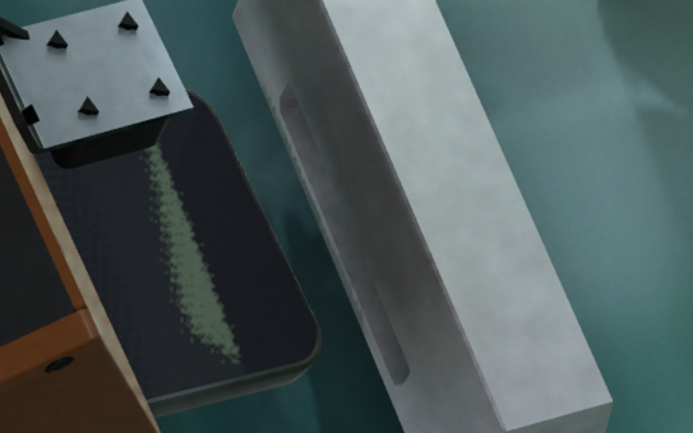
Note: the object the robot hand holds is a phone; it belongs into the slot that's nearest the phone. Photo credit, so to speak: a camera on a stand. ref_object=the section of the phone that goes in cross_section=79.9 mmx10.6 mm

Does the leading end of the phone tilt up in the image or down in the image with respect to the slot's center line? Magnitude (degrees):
down, 1°

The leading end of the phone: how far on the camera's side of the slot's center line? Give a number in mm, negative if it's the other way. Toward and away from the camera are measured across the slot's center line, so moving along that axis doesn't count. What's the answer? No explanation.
-7.2

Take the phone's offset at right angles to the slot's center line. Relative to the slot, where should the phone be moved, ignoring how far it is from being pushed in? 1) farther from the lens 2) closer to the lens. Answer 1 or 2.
2

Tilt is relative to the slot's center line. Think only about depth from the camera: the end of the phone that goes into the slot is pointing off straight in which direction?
Away from the camera

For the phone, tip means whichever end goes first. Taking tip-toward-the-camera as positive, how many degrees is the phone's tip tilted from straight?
-14 degrees

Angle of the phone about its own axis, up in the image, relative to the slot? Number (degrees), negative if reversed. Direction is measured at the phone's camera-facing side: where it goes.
-1

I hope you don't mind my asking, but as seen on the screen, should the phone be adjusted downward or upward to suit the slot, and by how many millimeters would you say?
Downward, 6.6 mm

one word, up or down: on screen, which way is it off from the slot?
up
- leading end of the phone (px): (260, 226)
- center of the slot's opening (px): (342, 234)
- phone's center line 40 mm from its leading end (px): (123, 255)
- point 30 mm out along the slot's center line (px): (229, 262)
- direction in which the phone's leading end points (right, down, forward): [0.78, -0.18, 0.61]
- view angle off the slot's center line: 68°
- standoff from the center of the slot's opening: 17.5 mm
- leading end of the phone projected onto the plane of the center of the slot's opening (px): (325, 210)
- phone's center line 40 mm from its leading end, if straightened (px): (107, 263)
